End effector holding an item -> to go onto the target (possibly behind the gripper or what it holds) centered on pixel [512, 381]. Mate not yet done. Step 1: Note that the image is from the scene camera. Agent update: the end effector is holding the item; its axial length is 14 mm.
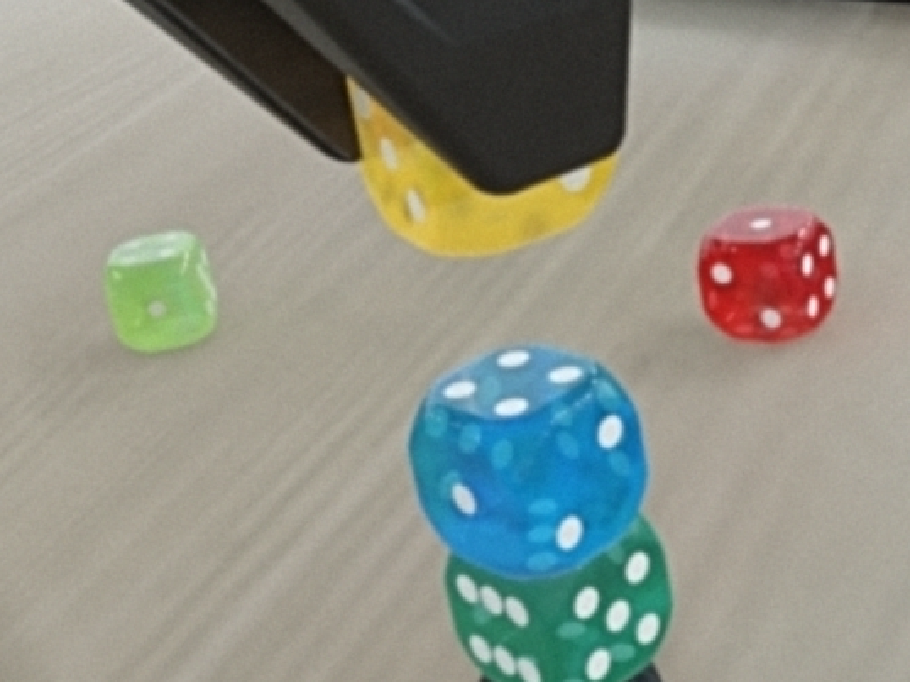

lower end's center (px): (496, 218)
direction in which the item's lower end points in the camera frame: [0.18, 0.91, 0.36]
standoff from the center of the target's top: 17.9 mm
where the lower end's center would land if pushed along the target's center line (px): (541, 443)
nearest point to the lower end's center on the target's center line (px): (469, 170)
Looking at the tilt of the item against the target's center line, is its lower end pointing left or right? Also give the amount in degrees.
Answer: 1° left
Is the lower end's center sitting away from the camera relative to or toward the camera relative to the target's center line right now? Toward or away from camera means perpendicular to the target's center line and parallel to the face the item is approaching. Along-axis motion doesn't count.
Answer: toward
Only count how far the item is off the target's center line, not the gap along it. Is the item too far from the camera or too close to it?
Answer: Too close to the camera, by 11.0 mm.
